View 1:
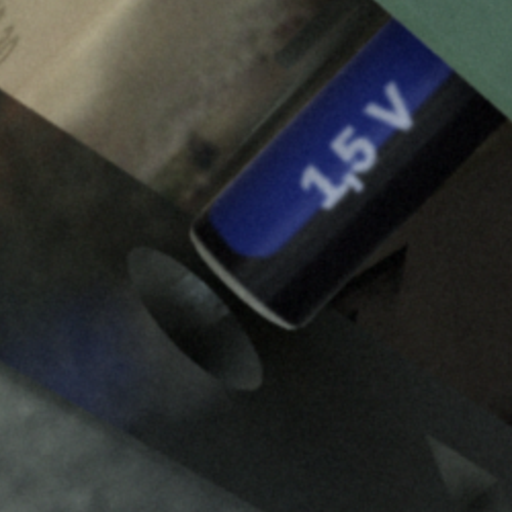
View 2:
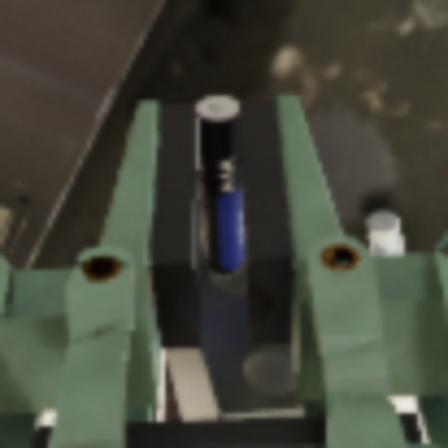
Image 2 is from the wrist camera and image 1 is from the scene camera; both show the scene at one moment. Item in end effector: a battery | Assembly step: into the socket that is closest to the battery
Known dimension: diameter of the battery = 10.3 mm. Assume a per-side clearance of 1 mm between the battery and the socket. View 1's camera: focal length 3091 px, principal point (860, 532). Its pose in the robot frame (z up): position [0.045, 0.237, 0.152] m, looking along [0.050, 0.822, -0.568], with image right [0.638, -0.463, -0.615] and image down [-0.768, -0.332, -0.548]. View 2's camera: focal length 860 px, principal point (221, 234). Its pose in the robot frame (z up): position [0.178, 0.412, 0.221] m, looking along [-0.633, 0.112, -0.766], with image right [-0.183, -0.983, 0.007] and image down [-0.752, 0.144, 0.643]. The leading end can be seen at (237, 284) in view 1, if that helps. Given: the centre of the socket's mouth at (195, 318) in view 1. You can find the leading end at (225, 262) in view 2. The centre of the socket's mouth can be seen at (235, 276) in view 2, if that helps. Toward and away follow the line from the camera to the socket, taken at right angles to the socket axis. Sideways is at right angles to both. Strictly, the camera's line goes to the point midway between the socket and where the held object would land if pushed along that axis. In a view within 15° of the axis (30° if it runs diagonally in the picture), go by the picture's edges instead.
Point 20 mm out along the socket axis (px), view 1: (410, 129)
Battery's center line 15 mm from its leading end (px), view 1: (390, 127)
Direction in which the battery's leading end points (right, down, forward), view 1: [-0.71, 0.70, 0.06]
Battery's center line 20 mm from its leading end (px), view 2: (222, 196)
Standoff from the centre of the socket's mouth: 2.7 mm
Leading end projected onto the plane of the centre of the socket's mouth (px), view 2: (223, 271)
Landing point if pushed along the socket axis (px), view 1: (210, 308)
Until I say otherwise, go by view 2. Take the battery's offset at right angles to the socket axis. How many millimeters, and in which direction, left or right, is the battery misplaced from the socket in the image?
3.2 mm, left
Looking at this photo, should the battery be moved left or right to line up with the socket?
It should be moved right.
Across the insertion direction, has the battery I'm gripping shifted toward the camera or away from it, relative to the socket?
It has shifted away from the camera.
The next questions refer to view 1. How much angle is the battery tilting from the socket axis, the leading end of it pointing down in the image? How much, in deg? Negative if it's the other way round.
4.1
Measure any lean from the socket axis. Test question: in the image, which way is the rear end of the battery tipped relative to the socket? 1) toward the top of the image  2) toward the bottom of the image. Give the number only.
1
